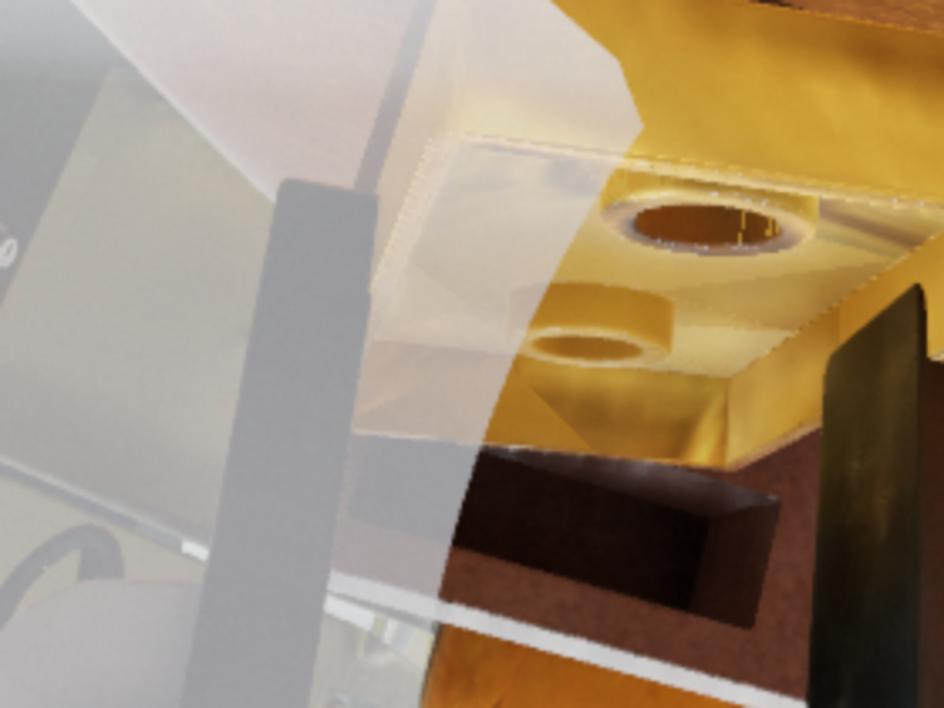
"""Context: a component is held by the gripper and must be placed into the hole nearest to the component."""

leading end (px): [536, 399]
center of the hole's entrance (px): [571, 506]
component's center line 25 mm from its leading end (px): [588, 346]
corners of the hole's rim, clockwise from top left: [388, 381], [782, 498], [752, 631], [345, 515]
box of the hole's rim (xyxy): [345, 381, 782, 631]
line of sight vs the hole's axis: 11.5°
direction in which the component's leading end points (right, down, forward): [-0.25, 0.36, 0.90]
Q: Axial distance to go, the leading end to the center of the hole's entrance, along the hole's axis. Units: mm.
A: Can't tell exactly from nearly end-on: probably 15 to 36 mm. A side view would help.
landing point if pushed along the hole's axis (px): [500, 427]
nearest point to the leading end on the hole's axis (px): [615, 488]
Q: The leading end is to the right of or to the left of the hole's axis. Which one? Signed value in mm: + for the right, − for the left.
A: -7.7
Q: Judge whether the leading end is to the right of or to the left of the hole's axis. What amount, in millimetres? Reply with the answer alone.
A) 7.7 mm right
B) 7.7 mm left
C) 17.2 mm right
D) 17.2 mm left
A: B
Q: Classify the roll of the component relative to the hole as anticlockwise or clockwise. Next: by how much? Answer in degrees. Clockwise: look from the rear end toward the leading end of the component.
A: anticlockwise, 10.3°
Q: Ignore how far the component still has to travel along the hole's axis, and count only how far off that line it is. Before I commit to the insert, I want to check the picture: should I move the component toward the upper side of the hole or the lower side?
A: Move it toward the lower side in the picture.
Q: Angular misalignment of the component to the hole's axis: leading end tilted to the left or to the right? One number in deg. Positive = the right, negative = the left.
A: 0.1
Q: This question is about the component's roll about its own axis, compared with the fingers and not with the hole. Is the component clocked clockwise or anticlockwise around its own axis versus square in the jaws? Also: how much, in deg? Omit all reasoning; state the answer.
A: anticlockwise, 2.2°
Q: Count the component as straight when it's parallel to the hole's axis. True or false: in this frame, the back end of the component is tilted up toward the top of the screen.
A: True
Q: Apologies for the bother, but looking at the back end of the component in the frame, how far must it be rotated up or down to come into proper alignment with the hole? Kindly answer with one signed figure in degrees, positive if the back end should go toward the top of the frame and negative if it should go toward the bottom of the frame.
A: -2.6°
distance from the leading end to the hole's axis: 11.1 mm
